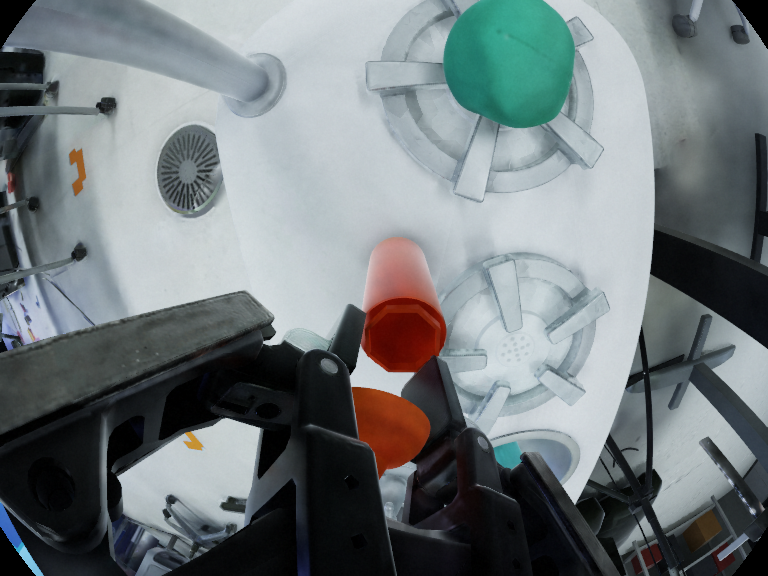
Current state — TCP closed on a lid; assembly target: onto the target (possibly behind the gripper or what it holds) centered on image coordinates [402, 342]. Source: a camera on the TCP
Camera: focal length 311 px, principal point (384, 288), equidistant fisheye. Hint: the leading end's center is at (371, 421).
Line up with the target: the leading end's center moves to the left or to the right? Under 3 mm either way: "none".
right
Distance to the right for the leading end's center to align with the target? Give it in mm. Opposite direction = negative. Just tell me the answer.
7.8
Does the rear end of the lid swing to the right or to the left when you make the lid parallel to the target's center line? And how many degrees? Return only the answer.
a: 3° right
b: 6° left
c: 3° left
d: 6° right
d
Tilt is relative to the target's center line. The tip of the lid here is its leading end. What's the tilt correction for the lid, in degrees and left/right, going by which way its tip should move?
6° left
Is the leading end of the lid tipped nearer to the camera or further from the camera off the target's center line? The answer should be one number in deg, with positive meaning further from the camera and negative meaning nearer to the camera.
-12
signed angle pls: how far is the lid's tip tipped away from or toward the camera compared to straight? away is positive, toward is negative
-12°
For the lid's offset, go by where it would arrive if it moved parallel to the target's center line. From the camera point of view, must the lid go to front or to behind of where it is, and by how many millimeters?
To front, 8.9 mm
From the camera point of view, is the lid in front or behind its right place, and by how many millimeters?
Behind, 8.9 mm
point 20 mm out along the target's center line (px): (401, 375)
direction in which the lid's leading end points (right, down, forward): [0.18, -0.53, 0.83]
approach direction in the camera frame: [0.07, -0.37, 0.93]
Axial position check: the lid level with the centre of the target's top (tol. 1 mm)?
no
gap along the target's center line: 32.9 mm
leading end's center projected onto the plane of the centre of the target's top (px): (380, 360)
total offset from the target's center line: 11.8 mm
